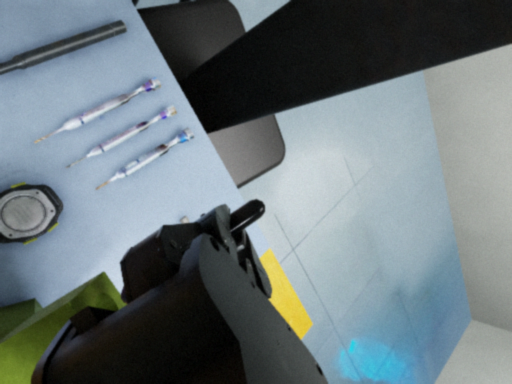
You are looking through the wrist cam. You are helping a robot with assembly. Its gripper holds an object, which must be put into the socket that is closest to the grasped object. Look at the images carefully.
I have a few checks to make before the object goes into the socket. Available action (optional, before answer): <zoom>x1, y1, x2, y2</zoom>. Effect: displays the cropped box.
<zoom>70, 230, 170, 330</zoom>
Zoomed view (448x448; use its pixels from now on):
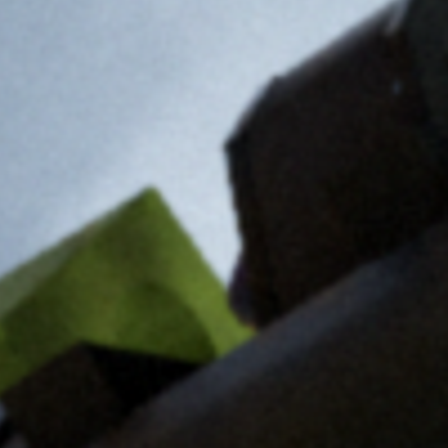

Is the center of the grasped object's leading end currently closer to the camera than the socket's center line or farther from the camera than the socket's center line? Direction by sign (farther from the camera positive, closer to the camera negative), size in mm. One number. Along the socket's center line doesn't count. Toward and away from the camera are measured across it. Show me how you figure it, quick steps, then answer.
Leading end at (247, 305), socket at (170, 351)
Gap along the axis ≈ 12.4 mm
Pushed straight in, it lands at (170, 352)
Its miss has a component of 1.1 px closer to the camera
Scale that way ≈ 4.02 px/mm
Offset = 1.1 / 4.02 = 0.3 mm
=> -0.3

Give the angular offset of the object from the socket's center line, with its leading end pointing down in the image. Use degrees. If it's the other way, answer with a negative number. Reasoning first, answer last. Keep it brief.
Leading end at (247, 305)
10 mm back along its center line: (304, 265)
If it were straight, that would be at (308, 267)
The difference has a component of 3.4 px up in the image
At about 7.12 px/mm, that's 3.4 / 7.12 = 0.5 mm
Its back end leans asin(0.5 / 10) = 3° that way, so its leading end points down in the image
=> 3
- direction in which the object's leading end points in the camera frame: [-0.82, 0.57, 0.03]
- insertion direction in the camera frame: [-0.85, 0.52, -0.04]
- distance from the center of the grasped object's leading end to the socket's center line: 0.3 mm
